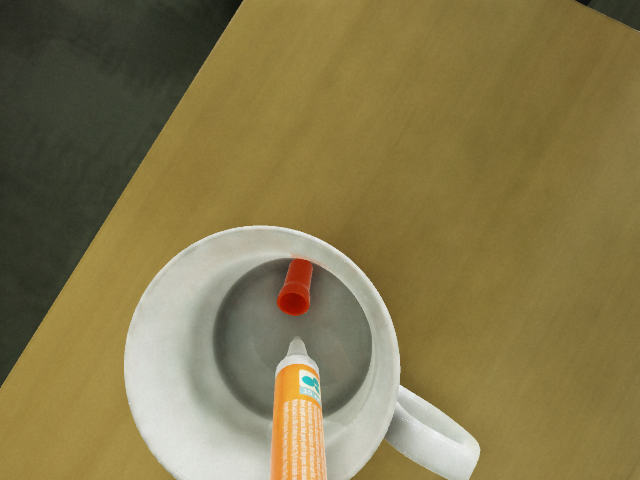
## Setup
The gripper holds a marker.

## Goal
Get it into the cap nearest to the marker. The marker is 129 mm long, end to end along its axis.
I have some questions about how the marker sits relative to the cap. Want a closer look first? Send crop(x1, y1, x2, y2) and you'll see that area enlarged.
crop(210, 280, 360, 430)
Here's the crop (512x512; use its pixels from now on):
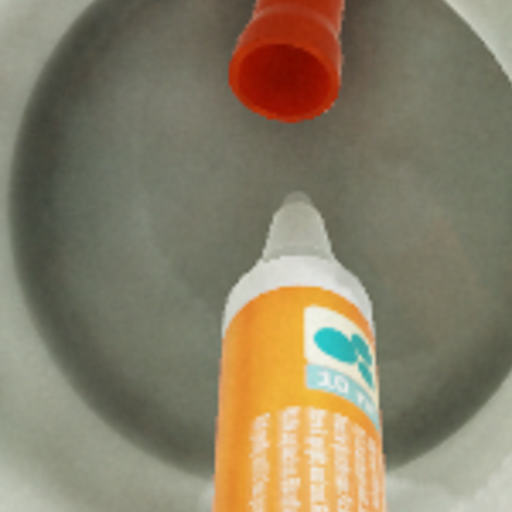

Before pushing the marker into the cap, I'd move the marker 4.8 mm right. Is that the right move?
No. That move goes the wrong way. Tilt the marker's back end 6° left and 17° away from the camera, pivoting on its leading end. Shift the marker 4.8 mm left. Then push it straight in.

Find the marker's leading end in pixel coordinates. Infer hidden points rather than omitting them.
(297, 201)

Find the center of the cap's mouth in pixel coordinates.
(283, 80)

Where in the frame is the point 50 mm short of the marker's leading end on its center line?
(299, 474)

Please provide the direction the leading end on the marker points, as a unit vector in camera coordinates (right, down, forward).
[-0.05, -0.33, 0.94]

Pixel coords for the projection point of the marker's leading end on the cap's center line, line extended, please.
(261, 183)
